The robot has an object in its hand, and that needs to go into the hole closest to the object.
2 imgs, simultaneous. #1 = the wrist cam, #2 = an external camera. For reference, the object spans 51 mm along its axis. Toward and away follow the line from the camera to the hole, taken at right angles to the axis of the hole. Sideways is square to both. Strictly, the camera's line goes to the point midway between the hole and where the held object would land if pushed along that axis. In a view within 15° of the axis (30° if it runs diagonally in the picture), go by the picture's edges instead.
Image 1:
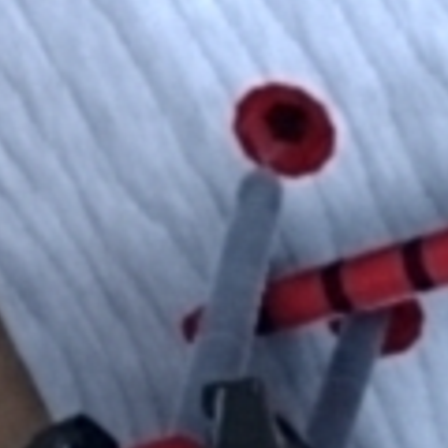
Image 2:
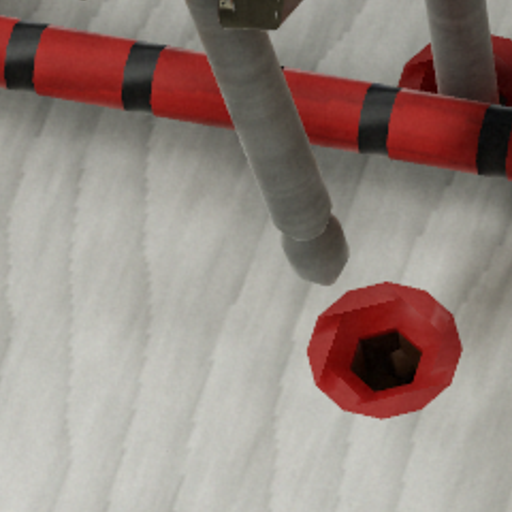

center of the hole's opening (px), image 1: [284, 130]
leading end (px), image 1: [265, 173]
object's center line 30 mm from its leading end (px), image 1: [210, 393]
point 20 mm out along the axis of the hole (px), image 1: [223, 247]
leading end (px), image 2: [327, 277]
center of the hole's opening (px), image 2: [384, 350]
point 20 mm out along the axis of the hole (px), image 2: [358, 200]
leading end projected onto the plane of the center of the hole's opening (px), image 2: [343, 363]
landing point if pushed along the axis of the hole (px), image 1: [298, 109]
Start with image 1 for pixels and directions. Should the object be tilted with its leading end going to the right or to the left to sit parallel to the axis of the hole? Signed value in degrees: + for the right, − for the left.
7
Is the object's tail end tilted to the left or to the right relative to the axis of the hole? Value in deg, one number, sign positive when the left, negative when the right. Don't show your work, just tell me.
-7
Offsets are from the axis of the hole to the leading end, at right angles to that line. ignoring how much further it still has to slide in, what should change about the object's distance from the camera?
make it farther
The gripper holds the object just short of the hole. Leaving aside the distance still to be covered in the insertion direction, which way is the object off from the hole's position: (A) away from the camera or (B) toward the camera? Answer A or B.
B
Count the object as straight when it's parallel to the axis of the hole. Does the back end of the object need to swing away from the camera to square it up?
Yes
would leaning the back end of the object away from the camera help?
yes
